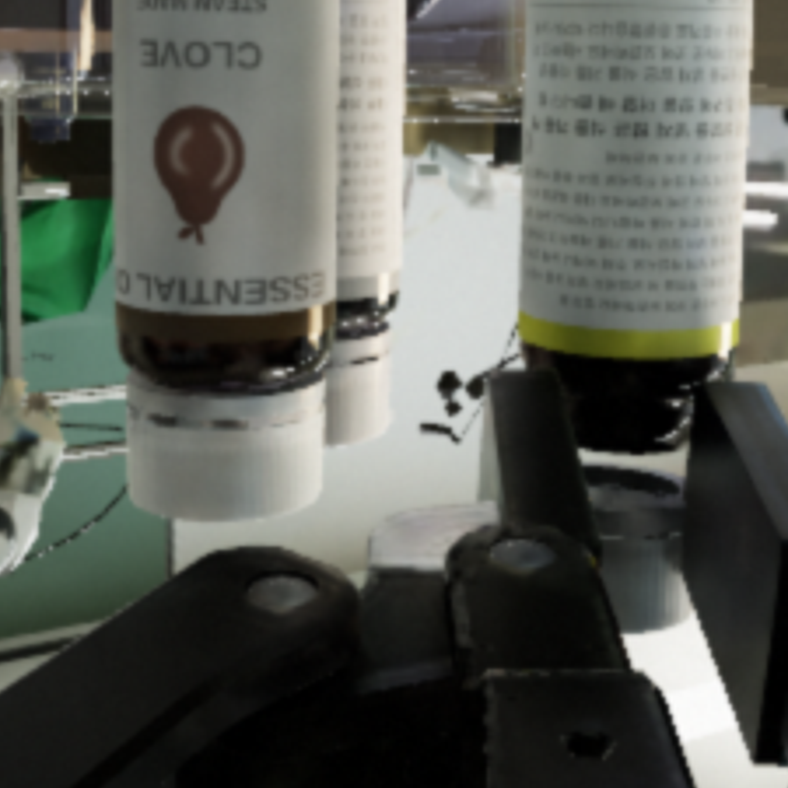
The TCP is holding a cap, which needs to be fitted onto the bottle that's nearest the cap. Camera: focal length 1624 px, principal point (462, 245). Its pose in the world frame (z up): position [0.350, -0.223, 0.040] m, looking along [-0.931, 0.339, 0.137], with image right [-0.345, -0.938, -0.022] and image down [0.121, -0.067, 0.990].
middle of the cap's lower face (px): (605, 483)
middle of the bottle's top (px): (623, 435)
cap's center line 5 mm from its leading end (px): (602, 527)
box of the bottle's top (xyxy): [550, 417, 696, 455]
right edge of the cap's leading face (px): (703, 490)

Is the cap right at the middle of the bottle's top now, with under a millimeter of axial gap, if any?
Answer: no
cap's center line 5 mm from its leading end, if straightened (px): (603, 527)
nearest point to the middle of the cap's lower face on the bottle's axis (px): (621, 482)
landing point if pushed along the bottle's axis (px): (607, 435)

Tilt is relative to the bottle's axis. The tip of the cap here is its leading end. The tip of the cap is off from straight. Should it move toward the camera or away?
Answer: toward

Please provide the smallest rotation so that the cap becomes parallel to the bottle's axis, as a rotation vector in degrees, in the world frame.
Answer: [1, -3, 0]

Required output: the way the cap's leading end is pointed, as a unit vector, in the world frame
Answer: [-0.05, -0.02, -1.00]

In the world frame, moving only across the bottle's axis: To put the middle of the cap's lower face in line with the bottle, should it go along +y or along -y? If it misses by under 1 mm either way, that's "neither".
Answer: -y

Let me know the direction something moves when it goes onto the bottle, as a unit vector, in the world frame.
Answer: [0.00, 0.00, -1.00]

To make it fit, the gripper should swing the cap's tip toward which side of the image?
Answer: Left

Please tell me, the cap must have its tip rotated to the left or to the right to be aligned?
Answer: To the left.
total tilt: 3°
